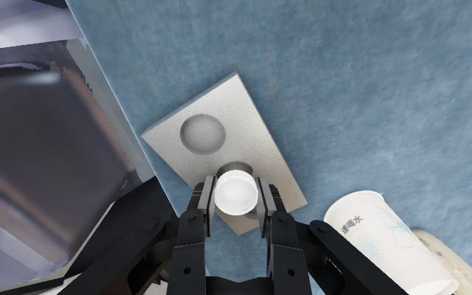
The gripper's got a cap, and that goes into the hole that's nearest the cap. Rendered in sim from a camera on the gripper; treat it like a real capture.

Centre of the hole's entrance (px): (235, 177)
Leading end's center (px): (236, 187)
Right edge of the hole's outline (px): (254, 174)
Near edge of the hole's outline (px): (233, 161)
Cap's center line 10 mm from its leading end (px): (236, 194)
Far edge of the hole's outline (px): (237, 191)
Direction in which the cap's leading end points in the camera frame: [-0.01, -0.30, 0.95]
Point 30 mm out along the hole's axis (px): (239, 204)
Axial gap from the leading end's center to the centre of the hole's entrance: 12.2 mm
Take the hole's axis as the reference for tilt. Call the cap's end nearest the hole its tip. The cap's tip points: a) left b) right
b
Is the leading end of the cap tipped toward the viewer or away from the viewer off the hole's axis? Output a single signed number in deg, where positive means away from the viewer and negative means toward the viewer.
11
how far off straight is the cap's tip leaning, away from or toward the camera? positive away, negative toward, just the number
+11°
